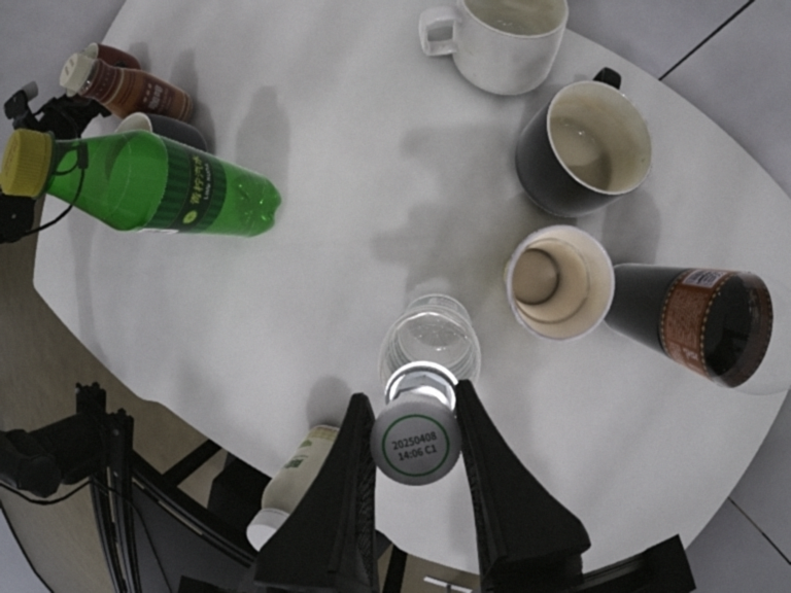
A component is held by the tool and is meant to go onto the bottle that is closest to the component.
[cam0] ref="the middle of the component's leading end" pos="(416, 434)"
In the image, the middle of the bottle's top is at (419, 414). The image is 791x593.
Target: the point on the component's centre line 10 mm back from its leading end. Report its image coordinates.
(415, 442)
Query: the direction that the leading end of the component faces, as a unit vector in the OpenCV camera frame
[0.08, 0.11, 0.99]
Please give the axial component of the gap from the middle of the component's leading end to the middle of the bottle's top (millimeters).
10.0
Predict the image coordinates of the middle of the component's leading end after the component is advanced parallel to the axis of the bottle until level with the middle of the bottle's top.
(418, 422)
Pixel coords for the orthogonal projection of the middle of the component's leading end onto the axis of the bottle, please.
(417, 426)
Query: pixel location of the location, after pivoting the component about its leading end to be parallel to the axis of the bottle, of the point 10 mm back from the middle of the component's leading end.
(413, 448)
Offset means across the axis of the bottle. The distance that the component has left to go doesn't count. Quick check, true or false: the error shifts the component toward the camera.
False
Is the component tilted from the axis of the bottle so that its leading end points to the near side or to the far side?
Far side
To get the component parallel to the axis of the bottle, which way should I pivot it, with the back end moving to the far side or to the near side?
Far side
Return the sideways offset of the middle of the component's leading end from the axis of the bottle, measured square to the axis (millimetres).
3.3
